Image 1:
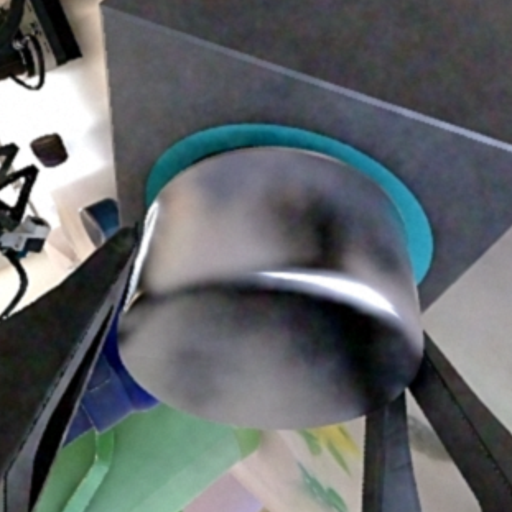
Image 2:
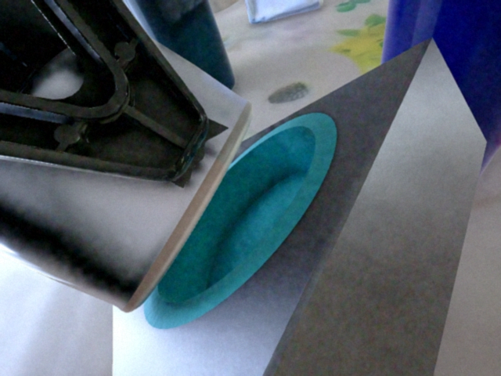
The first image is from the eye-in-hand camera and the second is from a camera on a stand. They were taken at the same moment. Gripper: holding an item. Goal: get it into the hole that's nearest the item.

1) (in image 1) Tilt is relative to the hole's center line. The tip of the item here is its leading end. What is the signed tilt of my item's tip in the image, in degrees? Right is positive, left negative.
-10°
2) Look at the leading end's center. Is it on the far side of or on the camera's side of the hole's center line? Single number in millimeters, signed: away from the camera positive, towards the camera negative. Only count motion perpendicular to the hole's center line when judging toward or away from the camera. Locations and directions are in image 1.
-7.9
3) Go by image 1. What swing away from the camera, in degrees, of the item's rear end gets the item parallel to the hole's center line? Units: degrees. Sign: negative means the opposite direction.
8
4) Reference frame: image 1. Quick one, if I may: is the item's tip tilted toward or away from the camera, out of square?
Away
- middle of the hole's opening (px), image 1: (282, 242)
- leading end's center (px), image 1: (276, 250)
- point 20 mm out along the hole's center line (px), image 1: (266, 297)
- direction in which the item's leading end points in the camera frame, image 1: [0.03, -0.70, 0.71]
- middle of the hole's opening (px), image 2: (229, 200)
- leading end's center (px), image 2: (196, 201)
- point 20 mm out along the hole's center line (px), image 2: (185, 162)
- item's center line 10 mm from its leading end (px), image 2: (168, 185)
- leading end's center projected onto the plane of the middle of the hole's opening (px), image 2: (217, 218)
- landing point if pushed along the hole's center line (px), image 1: (283, 225)
